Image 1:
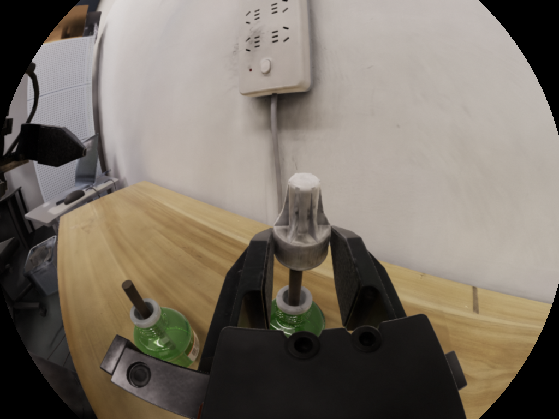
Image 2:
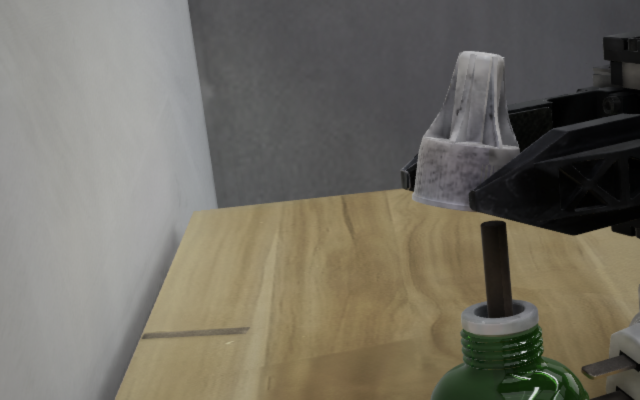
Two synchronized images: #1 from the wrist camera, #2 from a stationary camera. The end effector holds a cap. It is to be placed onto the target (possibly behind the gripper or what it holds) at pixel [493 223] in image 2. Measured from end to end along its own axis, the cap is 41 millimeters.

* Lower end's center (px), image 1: x=300, y=248
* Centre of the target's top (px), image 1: x=296, y=267
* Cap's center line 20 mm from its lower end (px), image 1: x=302, y=219
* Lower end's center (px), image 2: x=463, y=204
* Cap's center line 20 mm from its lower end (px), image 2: x=472, y=131
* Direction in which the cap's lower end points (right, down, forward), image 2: [-0.11, 0.99, 0.12]
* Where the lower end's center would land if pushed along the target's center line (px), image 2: x=465, y=227
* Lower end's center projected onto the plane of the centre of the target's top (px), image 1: x=300, y=257

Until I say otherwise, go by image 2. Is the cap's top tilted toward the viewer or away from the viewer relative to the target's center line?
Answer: Away

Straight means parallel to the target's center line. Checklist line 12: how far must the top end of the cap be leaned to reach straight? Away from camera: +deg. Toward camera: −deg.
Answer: -6°

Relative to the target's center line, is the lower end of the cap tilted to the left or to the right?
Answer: Left

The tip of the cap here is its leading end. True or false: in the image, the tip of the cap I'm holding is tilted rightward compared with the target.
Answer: False

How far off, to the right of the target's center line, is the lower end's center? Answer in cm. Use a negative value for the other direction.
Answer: -0.7

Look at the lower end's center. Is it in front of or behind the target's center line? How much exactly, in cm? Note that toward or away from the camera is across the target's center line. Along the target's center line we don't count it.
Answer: 0.2 cm in front

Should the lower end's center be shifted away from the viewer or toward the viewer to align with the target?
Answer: Away

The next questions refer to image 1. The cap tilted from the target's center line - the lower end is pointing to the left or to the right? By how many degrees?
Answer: 1° right
